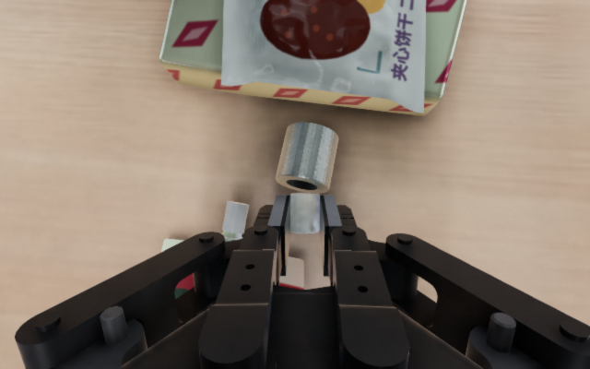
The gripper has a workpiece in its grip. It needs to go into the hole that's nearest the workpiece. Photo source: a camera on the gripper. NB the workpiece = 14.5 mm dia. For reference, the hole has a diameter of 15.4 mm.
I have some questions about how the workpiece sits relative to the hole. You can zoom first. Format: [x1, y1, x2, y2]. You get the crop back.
[260, 140, 360, 240]
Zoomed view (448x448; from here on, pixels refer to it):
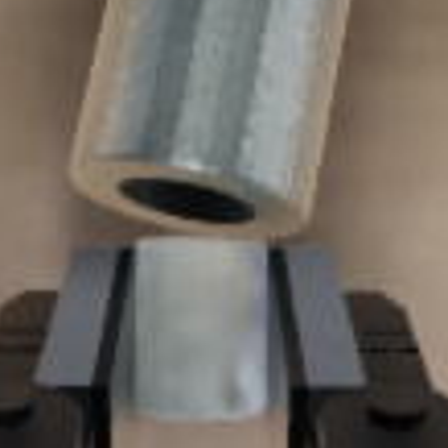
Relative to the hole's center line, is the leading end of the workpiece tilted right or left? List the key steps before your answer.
Leading end at [200, 239]
10 mm back along its center line: [199, 331]
If it were straight, that would be at [182, 328]
The difference has a component of 18.0 px right
At about 9.21 px/mm, that's 18.0 / 9.21 = 2.0 mm
Its back end leans asin(2.0 / 10) = 12° that way, so its leading end points left
Answer: Left
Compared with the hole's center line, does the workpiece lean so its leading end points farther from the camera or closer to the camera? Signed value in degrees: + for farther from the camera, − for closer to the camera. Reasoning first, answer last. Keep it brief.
If it were straight, the workpiece would be seen about 77° from end-on
It's seen about 92° from end-on
Its back end leans 92 - 77 = 15° farther from the camera, so its leading end points closer to the camera
Answer: -15
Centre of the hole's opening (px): [187, 201]
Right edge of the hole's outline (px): [257, 216]
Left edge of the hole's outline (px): [117, 187]
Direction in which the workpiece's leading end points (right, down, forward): [0.01, -1.00, 0.00]
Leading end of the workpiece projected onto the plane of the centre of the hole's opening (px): [206, 209]
